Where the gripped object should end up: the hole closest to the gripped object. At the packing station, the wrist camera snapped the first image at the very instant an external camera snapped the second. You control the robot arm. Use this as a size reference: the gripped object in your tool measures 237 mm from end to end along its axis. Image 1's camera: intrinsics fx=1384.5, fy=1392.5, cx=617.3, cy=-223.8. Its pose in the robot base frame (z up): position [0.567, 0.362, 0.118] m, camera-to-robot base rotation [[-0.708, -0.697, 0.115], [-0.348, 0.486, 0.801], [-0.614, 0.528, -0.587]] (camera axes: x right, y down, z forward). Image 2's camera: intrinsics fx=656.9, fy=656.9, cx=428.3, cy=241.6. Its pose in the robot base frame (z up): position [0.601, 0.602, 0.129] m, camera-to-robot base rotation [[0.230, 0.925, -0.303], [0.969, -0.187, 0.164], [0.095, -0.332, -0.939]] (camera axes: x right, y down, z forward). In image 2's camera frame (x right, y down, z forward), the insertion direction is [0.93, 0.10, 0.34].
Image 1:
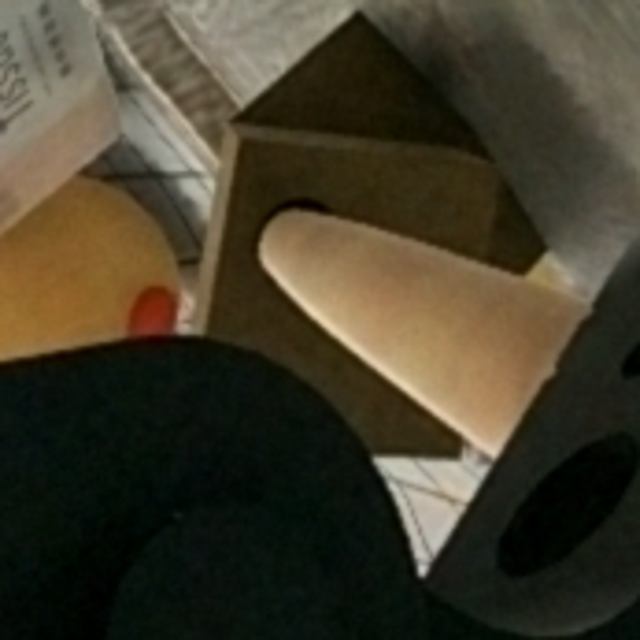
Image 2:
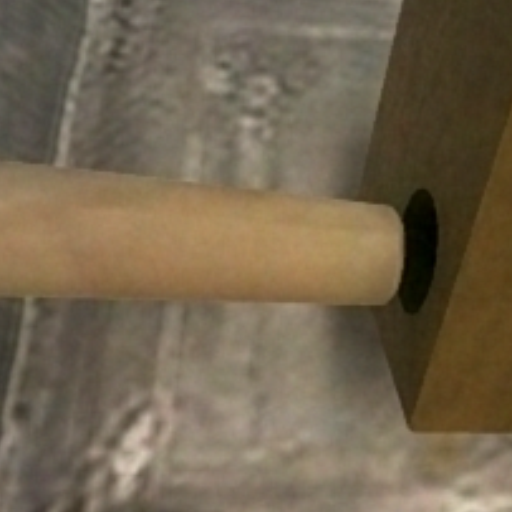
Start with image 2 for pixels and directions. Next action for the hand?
Tilt the gripped object's back end 4 deg toward the viewer, pivoting on its leading end. Shift the gripped object 0.8 mm toward the top of the picture and 1.4 mm away from the viewer. Then slide it straight in.
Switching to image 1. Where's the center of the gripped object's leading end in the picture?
(294, 244)
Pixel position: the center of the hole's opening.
(302, 243)
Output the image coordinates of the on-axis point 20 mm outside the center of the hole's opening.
(314, 261)
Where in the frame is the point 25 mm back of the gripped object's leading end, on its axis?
(319, 258)
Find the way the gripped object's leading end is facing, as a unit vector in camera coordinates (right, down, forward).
[-0.37, 0.22, 0.90]
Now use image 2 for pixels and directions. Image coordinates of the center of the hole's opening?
(414, 251)
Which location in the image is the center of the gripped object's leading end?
(394, 256)
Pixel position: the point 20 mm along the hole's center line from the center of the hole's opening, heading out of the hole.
(246, 233)
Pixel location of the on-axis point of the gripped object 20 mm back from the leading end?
(218, 242)
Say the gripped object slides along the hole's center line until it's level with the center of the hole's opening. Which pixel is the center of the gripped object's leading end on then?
(417, 258)
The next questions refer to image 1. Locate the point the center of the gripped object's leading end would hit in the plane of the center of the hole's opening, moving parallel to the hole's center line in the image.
(292, 242)
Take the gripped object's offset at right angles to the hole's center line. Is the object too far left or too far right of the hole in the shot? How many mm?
Left, 1.6 mm
